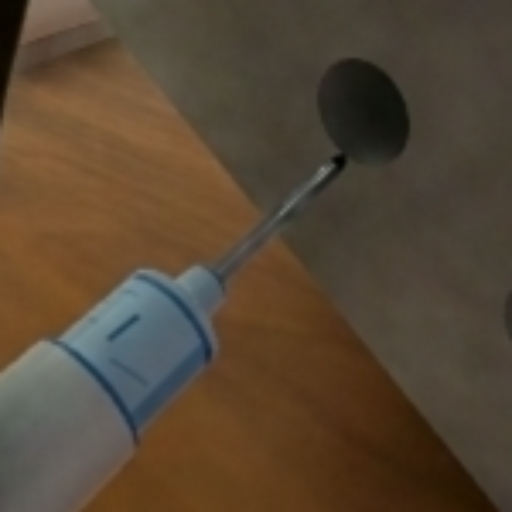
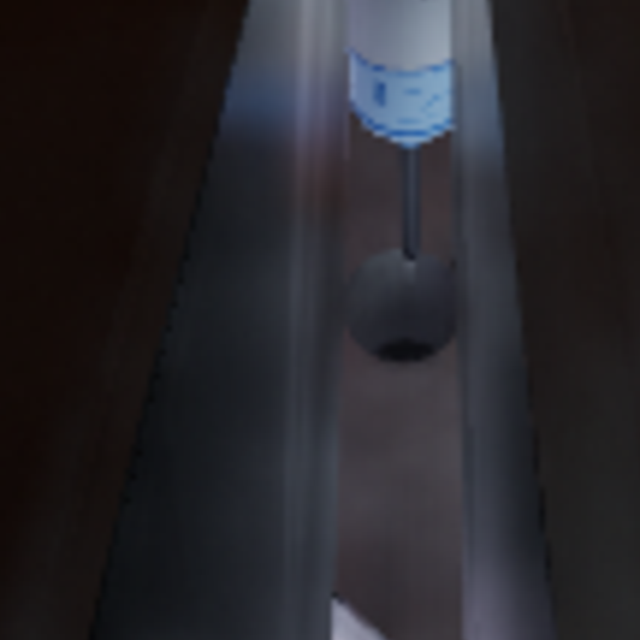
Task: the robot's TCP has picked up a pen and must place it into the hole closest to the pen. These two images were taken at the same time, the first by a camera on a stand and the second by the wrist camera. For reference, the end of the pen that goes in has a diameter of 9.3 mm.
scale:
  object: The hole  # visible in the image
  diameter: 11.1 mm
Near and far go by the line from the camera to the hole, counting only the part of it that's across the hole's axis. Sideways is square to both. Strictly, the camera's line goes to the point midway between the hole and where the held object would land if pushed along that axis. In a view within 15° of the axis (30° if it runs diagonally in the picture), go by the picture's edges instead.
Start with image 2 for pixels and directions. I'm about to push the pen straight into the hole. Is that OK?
No. Swing the pen's tail end 12.4 degrees closer to the camera, pivoting on its leading end. Move the pen 1 mm left and 4 mm closer to the camera. Then guide it straight in.
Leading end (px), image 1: [344, 157]
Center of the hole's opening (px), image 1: [361, 113]
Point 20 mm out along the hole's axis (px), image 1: [212, 188]
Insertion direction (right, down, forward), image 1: [0.69, -0.29, 0.66]
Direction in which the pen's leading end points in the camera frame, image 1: [0.64, -0.49, 0.60]
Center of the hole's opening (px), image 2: [402, 305]
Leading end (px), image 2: [411, 256]
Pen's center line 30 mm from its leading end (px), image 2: [408, 43]
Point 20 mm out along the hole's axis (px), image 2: [400, 225]
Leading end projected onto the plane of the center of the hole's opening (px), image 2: [411, 266]
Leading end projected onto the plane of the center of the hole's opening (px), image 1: [359, 149]

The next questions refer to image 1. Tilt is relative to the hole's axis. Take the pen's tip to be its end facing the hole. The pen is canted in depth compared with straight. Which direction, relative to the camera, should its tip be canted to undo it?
Away from the camera
